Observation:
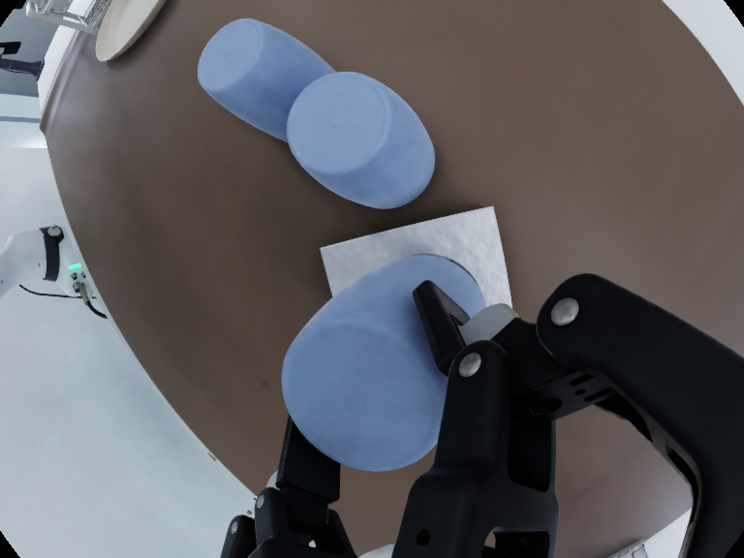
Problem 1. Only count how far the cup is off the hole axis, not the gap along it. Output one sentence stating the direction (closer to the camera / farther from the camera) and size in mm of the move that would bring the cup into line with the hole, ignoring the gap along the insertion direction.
Move it 3.8 mm farther from the camera.
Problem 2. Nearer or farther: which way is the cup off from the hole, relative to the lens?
Nearer
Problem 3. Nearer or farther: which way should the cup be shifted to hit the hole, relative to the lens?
Farther
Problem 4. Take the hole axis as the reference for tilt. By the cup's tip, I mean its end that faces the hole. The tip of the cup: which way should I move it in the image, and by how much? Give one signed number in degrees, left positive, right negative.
6°
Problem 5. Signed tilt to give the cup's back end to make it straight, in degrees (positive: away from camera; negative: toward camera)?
+2°
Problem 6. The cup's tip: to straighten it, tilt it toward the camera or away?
Toward, by 2°.
